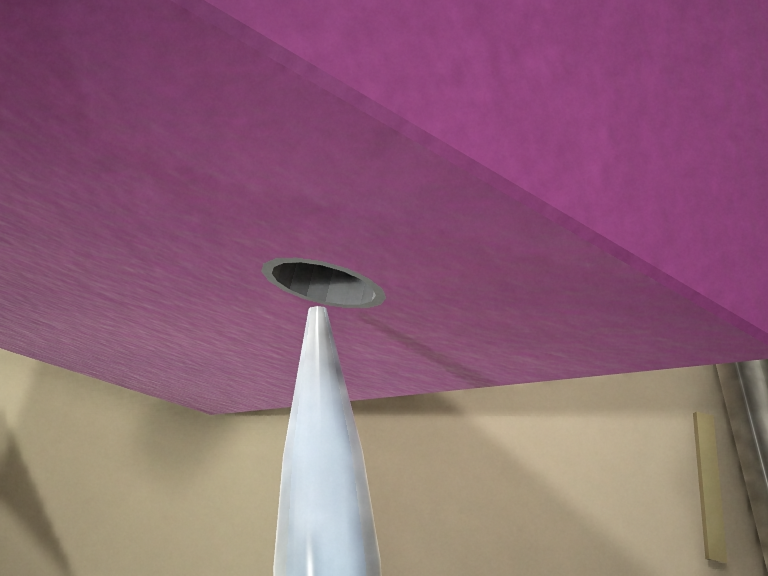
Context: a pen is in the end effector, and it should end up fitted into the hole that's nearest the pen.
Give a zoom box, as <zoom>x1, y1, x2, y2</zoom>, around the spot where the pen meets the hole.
<zoom>160, 176, 560, 576</zoom>
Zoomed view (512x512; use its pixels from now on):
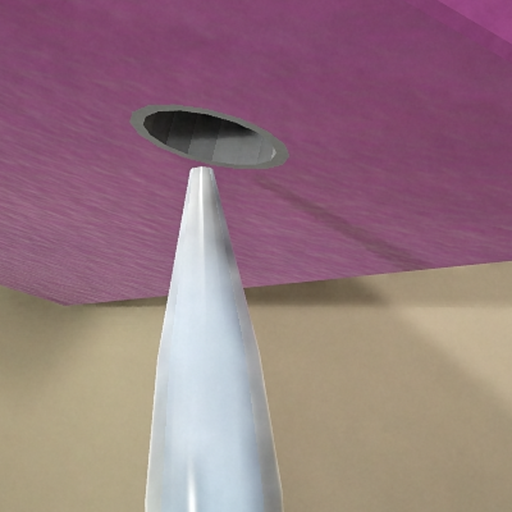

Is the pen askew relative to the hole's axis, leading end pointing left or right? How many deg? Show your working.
Leading end at [201, 170]
10 mm back along its center line: [207, 310]
If it were straight, that would be at [166, 306]
The difference has a component of 40.1 px right
At about 14.74 px/mm, that's 40.1 / 14.74 = 2.7 mm
Its back end leans asin(2.7 / 10) = 16° that way, so its leading end points left
Answer: left, 16°

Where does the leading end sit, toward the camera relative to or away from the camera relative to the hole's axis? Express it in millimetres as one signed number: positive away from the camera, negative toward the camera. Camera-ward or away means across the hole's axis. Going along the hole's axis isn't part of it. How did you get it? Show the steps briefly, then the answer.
Leading end at [201, 170], hole at [209, 139]
Gap along the axis ≈ 1.7 mm
Pushed straight in, it lands at [207, 148]
Its miss has a component of 9.5 px away from the camera
Scale that way ≈ 4.53 px/mm
Offset = 9.5 / 4.53 = 2.1 mm
Answer: 2.1

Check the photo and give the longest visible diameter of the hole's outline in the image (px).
135 px

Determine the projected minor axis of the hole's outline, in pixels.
44 px

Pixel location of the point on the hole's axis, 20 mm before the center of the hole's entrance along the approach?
[135, 429]

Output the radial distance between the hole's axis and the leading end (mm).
2.1 mm
